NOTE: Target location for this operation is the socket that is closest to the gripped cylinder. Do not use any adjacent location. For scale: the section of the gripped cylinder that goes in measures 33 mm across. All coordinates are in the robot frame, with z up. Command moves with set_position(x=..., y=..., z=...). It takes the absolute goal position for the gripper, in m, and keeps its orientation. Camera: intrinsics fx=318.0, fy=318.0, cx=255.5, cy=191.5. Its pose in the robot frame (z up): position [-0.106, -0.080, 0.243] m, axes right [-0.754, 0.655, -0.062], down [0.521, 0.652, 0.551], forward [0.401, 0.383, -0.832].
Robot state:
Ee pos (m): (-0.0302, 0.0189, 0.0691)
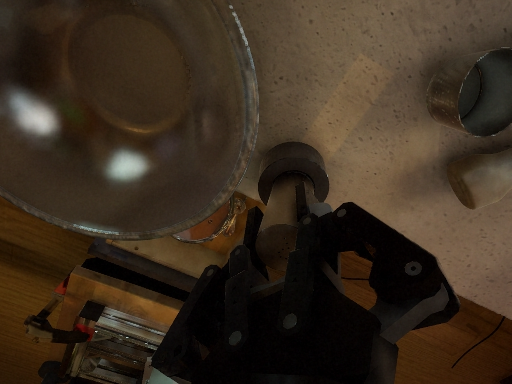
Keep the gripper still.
set_position(x=-0.0302, y=0.0189, z=0.0691)
